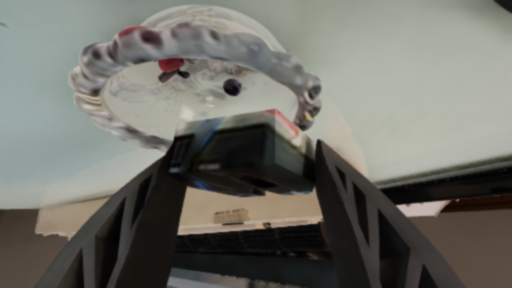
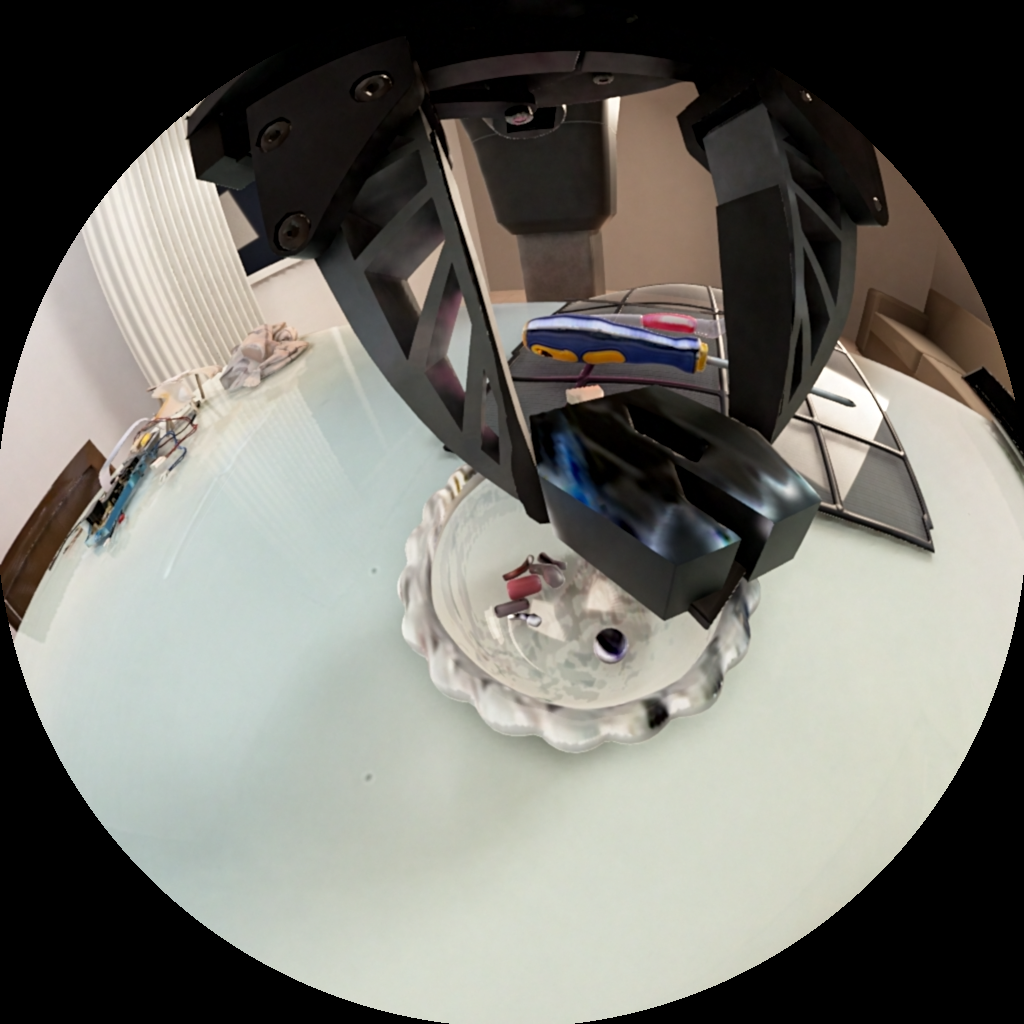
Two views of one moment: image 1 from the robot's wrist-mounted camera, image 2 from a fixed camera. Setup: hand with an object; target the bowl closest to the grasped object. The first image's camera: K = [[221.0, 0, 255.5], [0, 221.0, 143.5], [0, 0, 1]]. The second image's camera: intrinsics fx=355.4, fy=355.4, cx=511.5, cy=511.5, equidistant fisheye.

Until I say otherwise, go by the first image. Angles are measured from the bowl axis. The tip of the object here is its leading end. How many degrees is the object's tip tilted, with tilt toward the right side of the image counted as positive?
2°
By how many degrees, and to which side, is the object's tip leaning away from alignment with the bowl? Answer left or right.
2 degrees, right
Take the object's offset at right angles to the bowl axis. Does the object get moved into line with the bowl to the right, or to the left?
left
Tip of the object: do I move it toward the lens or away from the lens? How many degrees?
Toward the lens, 3°
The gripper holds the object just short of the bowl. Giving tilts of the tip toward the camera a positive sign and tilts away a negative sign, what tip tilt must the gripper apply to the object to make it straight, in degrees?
+3°
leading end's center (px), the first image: (253, 144)
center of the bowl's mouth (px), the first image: (210, 125)
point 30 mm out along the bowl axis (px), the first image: (207, 201)
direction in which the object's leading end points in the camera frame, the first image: [0.00, -0.92, 0.39]
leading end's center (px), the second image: (659, 512)
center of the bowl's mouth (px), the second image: (580, 540)
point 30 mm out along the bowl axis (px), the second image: (578, 434)
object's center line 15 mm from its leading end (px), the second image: (667, 457)
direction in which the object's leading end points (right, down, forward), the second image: [0.18, 0.69, 0.70]
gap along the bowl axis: 8.5 mm
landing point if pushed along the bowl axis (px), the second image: (653, 536)
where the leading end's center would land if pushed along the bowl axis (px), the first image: (252, 125)
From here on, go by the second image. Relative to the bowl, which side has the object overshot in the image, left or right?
Right
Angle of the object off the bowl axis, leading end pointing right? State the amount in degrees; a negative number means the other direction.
3
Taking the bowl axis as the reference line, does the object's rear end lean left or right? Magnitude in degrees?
left, 3°
